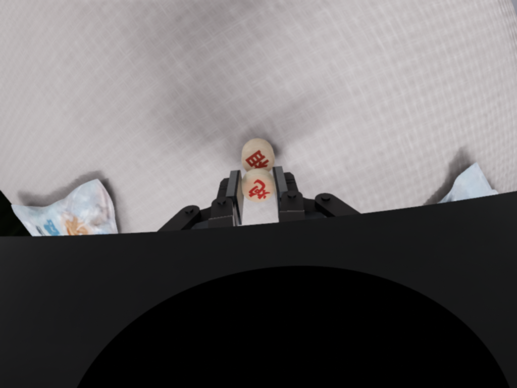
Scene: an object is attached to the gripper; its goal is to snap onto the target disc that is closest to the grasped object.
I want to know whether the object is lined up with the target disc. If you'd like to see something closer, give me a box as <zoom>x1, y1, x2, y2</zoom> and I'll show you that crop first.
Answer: <zoom>210, 120, 320, 230</zoom>
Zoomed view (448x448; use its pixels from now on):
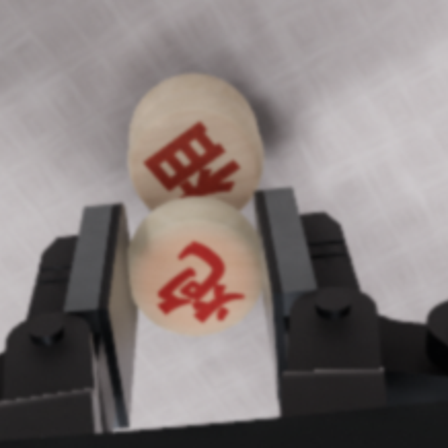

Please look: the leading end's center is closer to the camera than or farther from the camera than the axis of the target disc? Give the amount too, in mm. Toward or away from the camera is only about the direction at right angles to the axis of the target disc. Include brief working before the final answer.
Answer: Leading end at (195, 251), target disc at (194, 171)
Gap along the axis ≈ 3.2 mm
Pushed straight on, it lands at (196, 243)
Its miss has a component of 71.4 px farther from the camera
Scale that way ≈ 4.99 px/mm
Offset = 71.4 / 4.99 = 14.3 mm
Answer: farther, 14.3 mm

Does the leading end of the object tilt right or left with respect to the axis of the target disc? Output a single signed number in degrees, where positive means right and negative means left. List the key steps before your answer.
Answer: Leading end at (195, 251)
10 mm back along its center line: (196, 280)
If it were straight, that would be at (192, 280)
The difference has a component of 3.6 px right
At about 5.81 px/mm, that's 3.6 / 5.81 = 0.6 mm
Its tail end leans asin(0.6 / 10) = 3° that way, so its leading end points left
Answer: -3

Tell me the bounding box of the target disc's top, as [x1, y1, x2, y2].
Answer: [129, 110, 259, 229]

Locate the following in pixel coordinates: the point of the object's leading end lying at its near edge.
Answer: (201, 193)

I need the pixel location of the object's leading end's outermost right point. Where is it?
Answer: (259, 256)

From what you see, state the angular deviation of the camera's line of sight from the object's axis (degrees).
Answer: 29 deg

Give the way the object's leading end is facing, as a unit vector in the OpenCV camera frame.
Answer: [-0.02, -0.53, 0.85]

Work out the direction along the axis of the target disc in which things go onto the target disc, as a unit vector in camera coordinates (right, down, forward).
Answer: [0.05, -0.52, 0.85]
